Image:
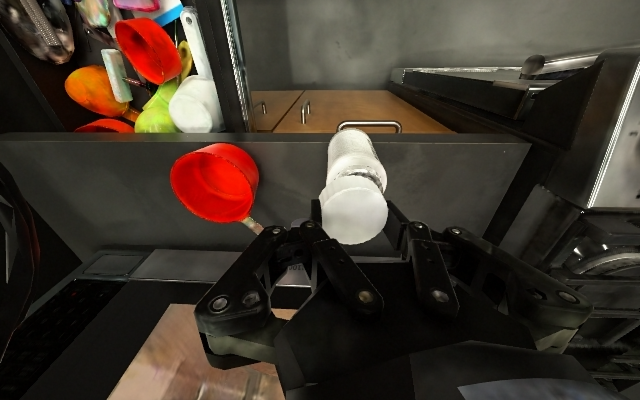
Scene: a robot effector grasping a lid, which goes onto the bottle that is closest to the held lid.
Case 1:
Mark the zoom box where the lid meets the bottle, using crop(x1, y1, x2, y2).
crop(300, 130, 420, 250)
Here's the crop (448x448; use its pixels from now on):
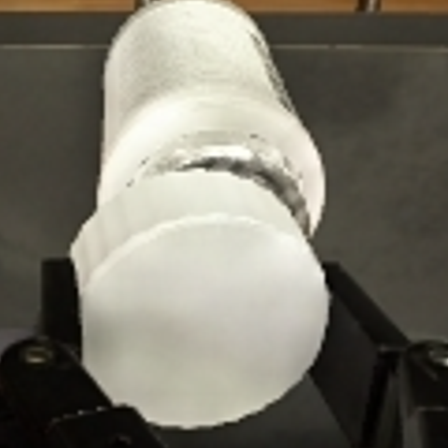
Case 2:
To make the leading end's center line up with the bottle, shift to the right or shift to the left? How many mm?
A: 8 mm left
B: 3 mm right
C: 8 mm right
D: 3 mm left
C
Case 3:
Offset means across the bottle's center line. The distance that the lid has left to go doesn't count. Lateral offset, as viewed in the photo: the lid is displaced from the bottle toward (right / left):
Left
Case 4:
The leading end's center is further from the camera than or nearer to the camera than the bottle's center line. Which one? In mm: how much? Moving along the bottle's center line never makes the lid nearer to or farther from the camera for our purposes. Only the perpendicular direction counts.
Further, 3 mm
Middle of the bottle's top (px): (216, 234)
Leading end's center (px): (184, 279)
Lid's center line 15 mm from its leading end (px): (198, 319)
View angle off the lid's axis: 34 degrees
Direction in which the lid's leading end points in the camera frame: [-0.05, -0.51, 0.86]
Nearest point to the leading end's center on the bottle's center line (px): (222, 263)
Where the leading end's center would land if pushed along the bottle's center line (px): (181, 249)
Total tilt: 6 degrees
